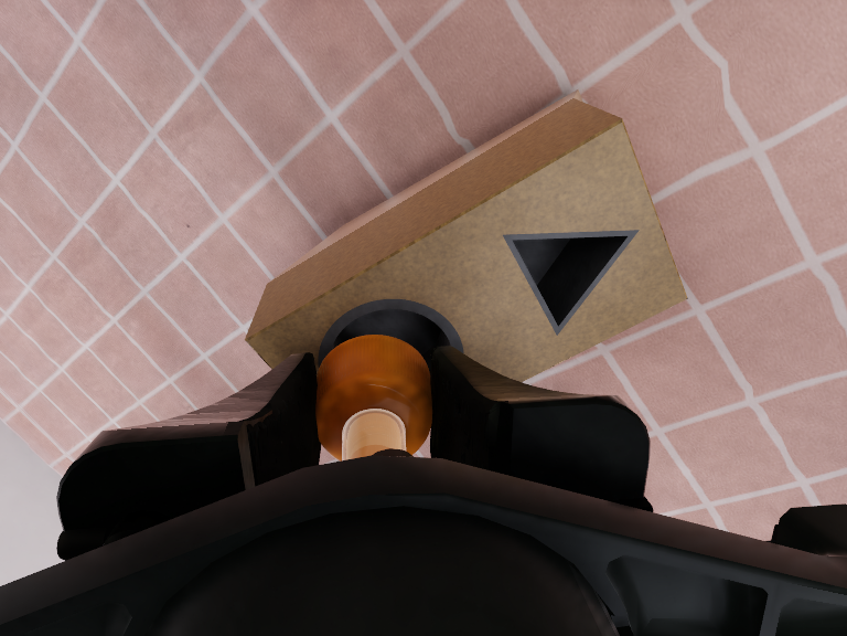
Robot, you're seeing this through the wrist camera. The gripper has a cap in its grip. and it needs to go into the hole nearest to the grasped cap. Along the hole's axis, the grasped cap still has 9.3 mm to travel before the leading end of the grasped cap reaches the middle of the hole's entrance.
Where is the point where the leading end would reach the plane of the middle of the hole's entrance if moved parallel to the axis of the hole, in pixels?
(373, 363)
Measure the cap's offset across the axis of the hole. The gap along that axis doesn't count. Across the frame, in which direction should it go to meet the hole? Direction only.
right
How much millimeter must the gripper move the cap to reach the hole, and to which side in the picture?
5.4 mm to the right
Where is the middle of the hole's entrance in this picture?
(391, 363)
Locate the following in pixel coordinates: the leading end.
(373, 381)
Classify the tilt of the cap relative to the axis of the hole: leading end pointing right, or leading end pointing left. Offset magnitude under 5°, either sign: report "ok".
ok
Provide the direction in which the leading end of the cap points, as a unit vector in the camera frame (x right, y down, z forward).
[-0.08, -0.46, 0.89]
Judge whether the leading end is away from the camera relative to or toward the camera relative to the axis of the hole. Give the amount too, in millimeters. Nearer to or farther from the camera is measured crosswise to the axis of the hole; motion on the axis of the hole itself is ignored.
0.2 mm toward
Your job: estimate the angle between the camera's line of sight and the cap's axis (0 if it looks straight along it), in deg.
34
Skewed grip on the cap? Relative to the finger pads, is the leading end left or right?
Right
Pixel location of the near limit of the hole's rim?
(391, 309)
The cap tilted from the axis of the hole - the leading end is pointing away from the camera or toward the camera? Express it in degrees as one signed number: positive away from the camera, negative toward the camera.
3
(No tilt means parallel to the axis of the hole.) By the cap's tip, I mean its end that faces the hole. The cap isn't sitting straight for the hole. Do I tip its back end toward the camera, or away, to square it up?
Away
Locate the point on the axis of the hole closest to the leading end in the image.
(392, 381)
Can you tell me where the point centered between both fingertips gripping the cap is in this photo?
(374, 388)
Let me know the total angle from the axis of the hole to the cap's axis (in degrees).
3
